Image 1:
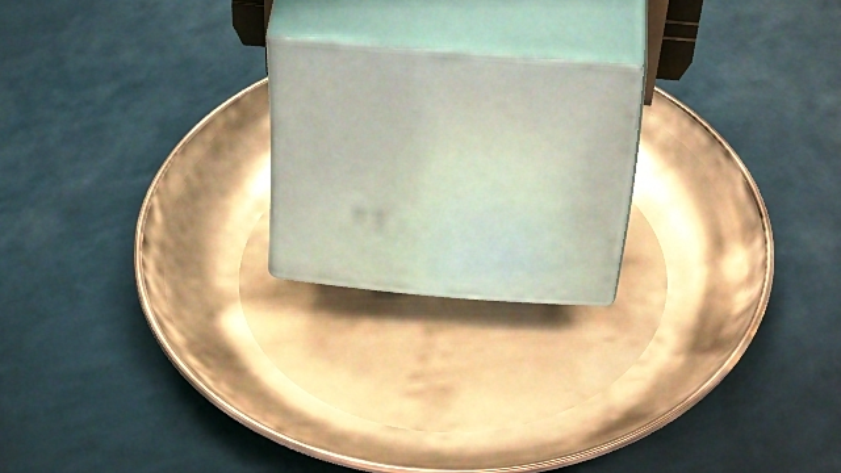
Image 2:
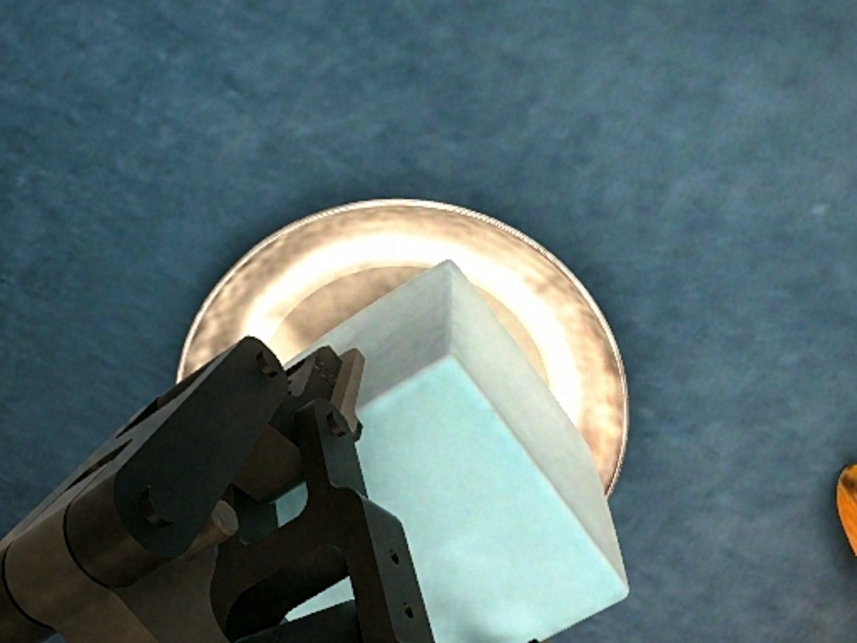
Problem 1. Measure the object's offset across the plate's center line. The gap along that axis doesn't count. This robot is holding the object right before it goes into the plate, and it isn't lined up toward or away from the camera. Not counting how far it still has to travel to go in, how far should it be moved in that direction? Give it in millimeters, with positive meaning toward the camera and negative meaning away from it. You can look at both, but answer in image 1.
+10 mm
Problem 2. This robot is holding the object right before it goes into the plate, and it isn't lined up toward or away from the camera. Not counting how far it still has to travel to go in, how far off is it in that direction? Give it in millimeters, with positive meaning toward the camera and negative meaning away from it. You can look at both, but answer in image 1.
-10 mm
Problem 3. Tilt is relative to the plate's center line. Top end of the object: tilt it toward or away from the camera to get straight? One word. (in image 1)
away
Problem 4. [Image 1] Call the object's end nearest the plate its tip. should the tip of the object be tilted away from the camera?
no
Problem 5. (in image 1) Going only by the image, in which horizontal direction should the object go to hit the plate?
Rightward
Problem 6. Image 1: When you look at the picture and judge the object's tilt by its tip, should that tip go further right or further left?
The tip should go further right.
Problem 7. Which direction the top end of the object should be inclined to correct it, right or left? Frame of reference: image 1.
It should be inclined to the left.
